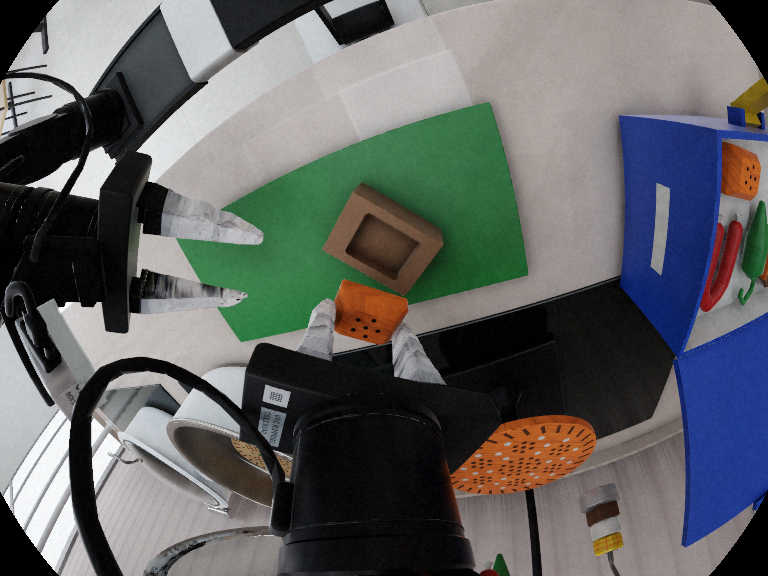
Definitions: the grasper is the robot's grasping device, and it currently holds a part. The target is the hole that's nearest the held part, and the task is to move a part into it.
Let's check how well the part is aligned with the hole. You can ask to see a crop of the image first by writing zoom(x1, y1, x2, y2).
zoom(280, 120, 490, 330)
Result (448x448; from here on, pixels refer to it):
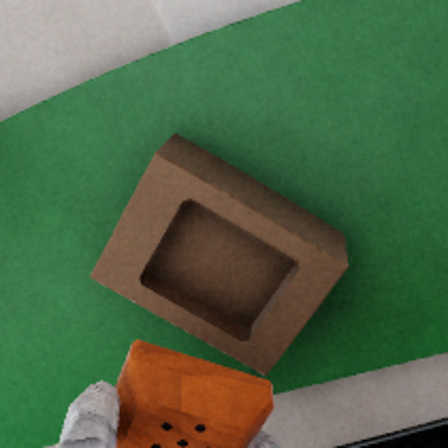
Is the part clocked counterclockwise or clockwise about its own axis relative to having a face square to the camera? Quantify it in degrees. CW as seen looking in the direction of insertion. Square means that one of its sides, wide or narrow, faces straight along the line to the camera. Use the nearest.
17.1° clockwise
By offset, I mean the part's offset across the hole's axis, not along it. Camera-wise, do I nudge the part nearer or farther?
nearer
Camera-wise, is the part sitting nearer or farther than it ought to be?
farther
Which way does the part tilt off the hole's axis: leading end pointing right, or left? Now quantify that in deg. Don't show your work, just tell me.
8.9° left
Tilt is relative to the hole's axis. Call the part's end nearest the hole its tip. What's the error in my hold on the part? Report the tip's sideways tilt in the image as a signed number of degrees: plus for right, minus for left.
-8.9°
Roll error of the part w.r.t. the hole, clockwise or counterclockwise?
counterclockwise
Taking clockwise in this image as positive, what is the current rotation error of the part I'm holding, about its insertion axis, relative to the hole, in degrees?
-7.3°
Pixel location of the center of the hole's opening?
[217, 273]
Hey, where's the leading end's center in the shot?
[185, 398]
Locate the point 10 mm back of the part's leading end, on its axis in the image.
[184, 421]
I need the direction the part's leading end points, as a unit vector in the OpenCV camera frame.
[0.00, -0.63, 0.78]
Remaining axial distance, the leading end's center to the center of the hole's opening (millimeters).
37.5 mm
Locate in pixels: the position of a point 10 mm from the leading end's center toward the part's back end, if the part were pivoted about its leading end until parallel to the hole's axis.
[179, 417]
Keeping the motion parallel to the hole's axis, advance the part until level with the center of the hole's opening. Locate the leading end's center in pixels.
[203, 338]
